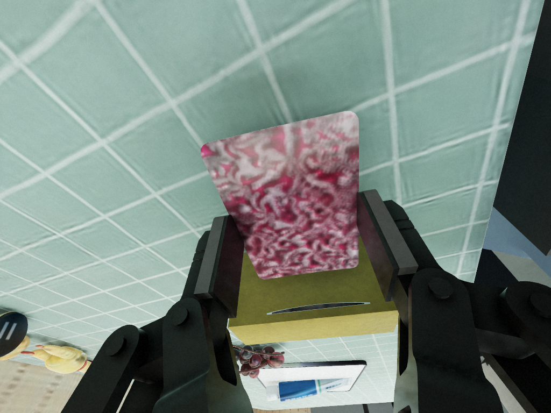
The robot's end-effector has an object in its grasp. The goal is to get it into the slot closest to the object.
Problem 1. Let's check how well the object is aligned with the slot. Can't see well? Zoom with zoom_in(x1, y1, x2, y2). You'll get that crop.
zoom_in(200, 90, 460, 350)
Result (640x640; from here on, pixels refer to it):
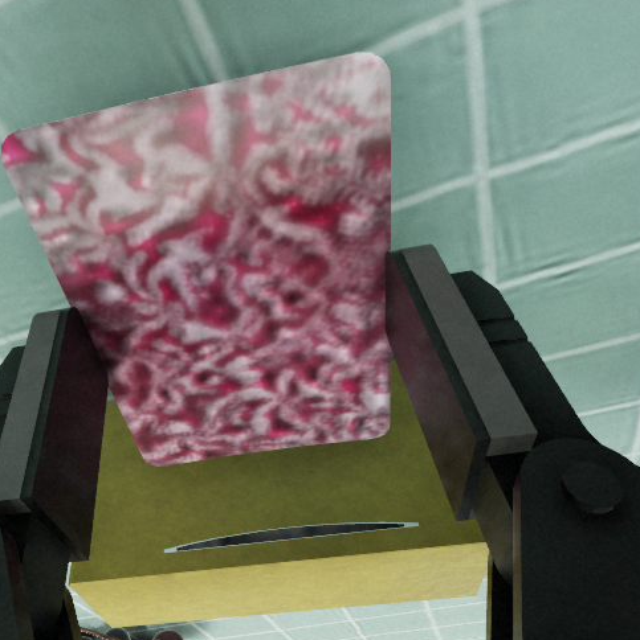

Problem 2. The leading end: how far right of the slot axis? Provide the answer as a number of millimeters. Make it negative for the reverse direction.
-1

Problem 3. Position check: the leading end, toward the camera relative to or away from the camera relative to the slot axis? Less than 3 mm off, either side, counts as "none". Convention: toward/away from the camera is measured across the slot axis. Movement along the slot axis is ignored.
away

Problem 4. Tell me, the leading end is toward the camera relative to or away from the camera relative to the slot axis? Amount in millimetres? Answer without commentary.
8 mm away

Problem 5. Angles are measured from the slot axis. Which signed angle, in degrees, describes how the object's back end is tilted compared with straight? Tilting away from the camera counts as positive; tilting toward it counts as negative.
+4°

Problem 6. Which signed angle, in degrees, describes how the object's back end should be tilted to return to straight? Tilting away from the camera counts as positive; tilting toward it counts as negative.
-4°
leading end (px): (265, 451)
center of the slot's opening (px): (286, 533)
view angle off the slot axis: 23 degrees
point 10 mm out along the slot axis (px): (282, 517)
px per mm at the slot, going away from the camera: 4.0
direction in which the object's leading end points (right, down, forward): [0.22, 0.76, 0.61]
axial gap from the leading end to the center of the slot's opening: 28 mm
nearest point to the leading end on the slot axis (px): (274, 481)
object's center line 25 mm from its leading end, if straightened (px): (250, 388)
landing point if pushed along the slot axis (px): (277, 506)
